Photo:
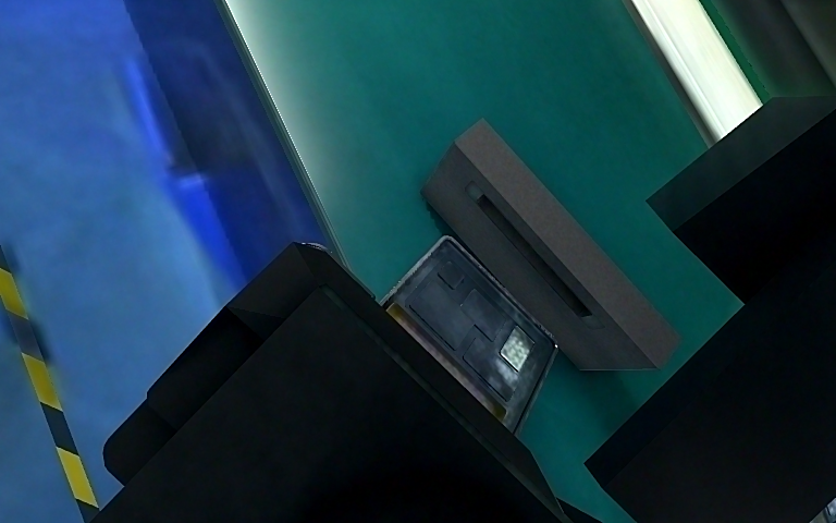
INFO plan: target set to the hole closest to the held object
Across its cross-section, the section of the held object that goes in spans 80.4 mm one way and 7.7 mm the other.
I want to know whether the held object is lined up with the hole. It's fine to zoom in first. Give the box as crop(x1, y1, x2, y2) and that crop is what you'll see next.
crop(340, 110, 660, 430)
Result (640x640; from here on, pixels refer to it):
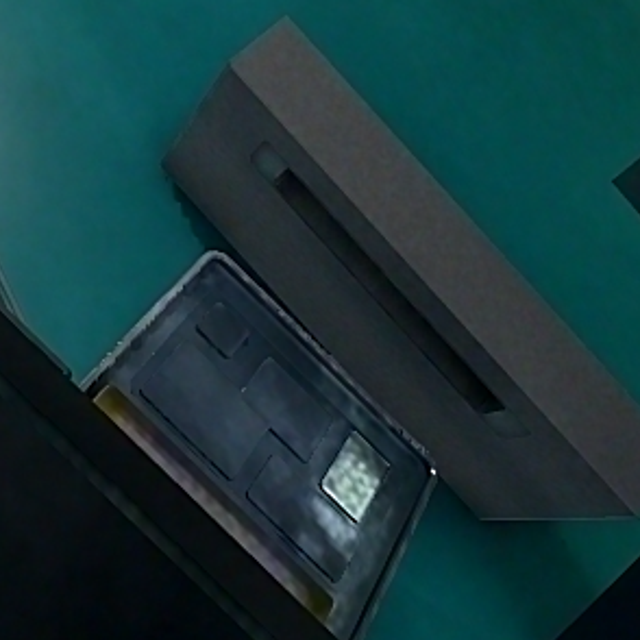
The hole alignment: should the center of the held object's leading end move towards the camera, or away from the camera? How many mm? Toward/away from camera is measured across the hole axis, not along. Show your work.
Leading end at [322, 361], hole at [386, 293]
Gap along the axis ≈ 26.8 mm
Pushed straight in, it lands at [386, 294]
Its miss has a component of 0.6 px away from the camera
Scale that way ≈ 2.01 px/mm
Offset = 0.6 / 2.01 = 0.3 mm
Answer: 0.3 mm towards
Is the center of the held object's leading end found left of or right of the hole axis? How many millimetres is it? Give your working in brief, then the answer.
Leading end at [322, 361], hole at [386, 293]
Gap along the axis ≈ 26.8 mm
Pushed straight in, it lands at [386, 294]
Its miss has a component of 1.2 px right
Scale that way ≈ 3.88 px/mm
Offset = 1.2 / 3.88 = 0.3 mm
Answer: 0.3 mm right
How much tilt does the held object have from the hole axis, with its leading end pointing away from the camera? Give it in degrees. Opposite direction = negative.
19
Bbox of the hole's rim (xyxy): [271, 166, 506, 414]
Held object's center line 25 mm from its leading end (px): [278, 424]
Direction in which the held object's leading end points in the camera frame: [0.53, -0.55, 0.64]
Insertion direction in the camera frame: [0.70, -0.63, 0.35]
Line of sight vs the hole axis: 59 degrees
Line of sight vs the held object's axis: 46 degrees
